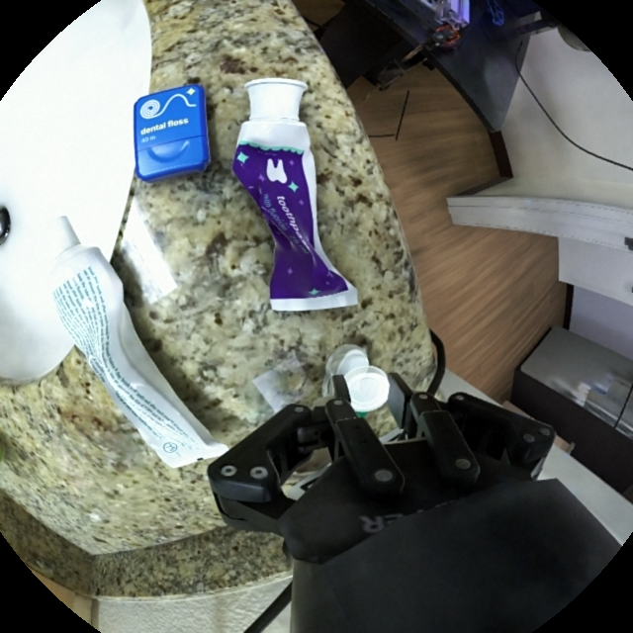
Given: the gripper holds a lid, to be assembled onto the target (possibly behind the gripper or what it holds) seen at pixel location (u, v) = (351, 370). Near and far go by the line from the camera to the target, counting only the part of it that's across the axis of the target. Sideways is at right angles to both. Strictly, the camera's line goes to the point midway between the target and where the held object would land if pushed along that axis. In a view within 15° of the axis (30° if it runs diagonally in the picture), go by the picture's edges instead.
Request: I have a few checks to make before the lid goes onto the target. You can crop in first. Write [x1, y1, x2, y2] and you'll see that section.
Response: [310, 310, 420, 420]
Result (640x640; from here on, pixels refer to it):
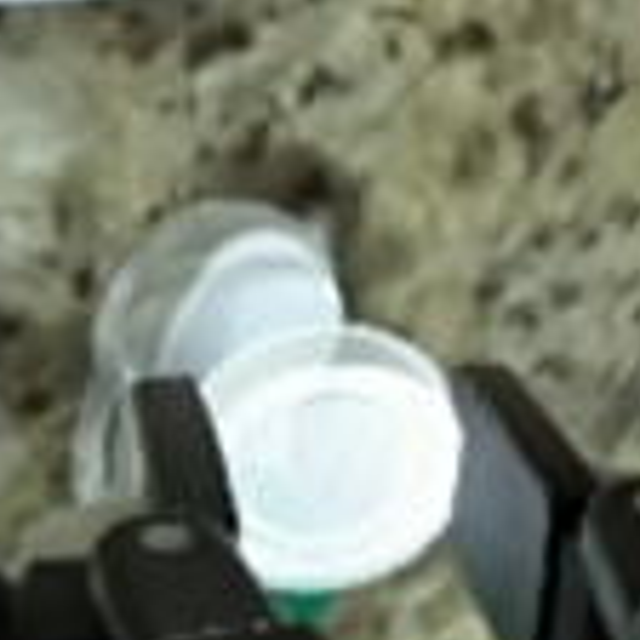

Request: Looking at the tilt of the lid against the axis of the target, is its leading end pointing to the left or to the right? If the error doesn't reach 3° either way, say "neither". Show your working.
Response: Leading end at (316, 444)
10 mm back along its center line: (331, 498)
If it were straight, that would be at (359, 492)
The difference has a component of 25.2 px to the left
At about 9.33 px/mm, that's 25.2 / 9.33 = 2.7 mm
Its tail end leans asin(2.7 / 10) = 16° that way, so its leading end points to the right
So: right

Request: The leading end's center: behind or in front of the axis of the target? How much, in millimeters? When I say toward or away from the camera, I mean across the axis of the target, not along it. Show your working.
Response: Leading end at (316, 444), target at (244, 349)
Gap along the axis ≈ 16.5 mm
Pushed straight on, it lands at (253, 373)
Its miss has a component of 24.6 px away from the viewer
Scale that way ≈ 6.25 px/mm
Offset = 24.6 / 6.25 = 3.9 mm
So: 3.9 mm behind

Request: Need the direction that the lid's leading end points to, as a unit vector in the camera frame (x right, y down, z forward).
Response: [0.00, -0.35, 0.94]

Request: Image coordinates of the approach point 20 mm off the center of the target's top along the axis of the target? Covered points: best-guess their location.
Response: (322, 435)

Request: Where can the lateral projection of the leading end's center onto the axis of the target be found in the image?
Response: (307, 419)
